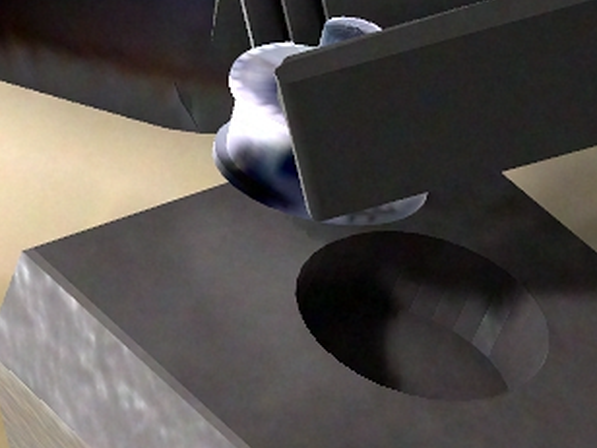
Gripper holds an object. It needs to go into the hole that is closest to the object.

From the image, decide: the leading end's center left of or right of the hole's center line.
left
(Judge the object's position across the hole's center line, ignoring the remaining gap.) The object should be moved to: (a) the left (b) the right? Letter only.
b
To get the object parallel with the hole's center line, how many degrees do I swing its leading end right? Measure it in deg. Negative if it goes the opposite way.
-5
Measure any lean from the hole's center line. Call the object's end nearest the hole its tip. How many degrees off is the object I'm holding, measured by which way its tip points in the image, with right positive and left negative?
5°
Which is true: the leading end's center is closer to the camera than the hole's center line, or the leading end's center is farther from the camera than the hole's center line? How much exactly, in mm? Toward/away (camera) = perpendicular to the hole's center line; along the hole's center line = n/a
farther, 6.5 mm
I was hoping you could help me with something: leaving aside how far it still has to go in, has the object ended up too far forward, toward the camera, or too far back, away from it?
back
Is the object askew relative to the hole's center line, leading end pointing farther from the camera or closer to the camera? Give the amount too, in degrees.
closer, 7°
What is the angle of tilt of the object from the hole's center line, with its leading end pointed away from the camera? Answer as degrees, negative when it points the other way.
-7
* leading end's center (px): [320, 170]
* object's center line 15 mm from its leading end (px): [362, 37]
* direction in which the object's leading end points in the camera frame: [-0.26, 0.83, 0.49]
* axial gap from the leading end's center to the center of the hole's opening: 6.3 mm
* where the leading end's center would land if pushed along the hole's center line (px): [299, 219]
